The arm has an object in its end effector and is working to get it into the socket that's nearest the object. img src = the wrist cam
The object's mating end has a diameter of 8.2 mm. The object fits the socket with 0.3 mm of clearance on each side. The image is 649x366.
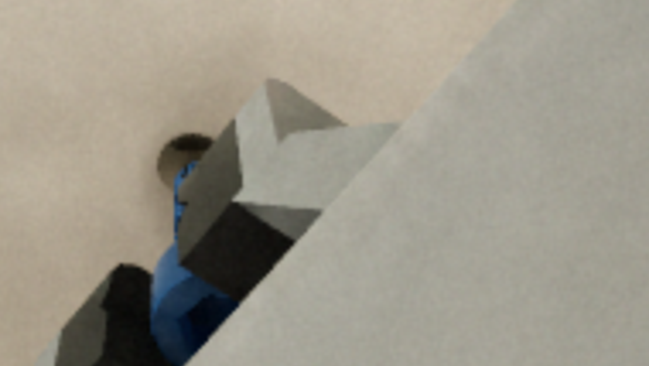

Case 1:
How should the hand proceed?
Move the object 1.8 mm to the left and 2.2 mm further from the camera. Then push it straight in.
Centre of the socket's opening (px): (192, 166)
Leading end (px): (207, 188)
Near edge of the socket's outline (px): (191, 135)
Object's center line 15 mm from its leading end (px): (214, 253)
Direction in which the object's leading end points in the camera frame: [-0.01, -0.41, 0.91]
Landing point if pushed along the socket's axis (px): (205, 151)
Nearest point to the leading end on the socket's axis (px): (193, 205)
